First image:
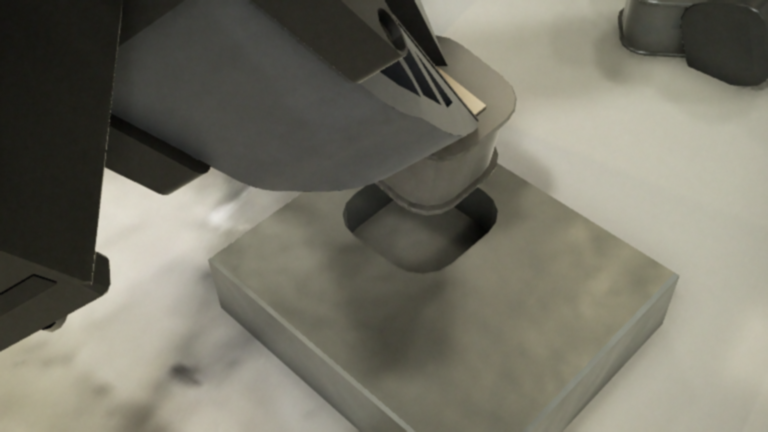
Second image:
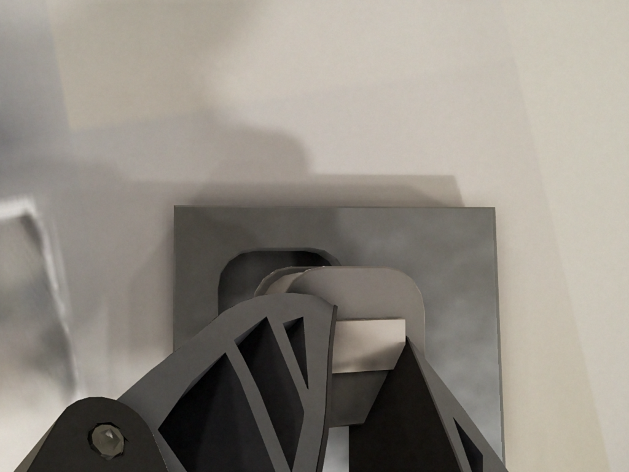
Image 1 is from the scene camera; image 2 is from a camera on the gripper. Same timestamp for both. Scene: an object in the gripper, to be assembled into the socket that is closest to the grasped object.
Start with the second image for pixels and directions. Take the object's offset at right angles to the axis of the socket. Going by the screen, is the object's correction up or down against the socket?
The correction is up on the screen.

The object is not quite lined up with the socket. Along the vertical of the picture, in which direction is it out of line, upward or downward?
Downward

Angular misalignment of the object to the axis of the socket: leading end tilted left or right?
Left

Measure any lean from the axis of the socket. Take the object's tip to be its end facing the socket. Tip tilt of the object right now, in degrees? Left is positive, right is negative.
+11°

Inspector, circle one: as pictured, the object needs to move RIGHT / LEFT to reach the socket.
Left

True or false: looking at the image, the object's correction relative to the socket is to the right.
False
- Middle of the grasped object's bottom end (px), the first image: (424, 153)
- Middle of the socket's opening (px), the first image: (420, 212)
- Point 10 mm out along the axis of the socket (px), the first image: (420, 183)
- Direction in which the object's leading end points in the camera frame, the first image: [-0.09, 0.53, 0.84]
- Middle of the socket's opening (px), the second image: (284, 313)
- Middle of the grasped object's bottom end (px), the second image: (316, 333)
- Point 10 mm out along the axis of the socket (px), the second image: (288, 314)
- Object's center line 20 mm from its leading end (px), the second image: (356, 345)
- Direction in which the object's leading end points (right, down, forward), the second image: [-0.33, 0.05, 0.94]
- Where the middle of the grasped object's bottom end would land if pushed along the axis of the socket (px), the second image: (302, 327)
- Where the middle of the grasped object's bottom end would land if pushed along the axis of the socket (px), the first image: (423, 229)
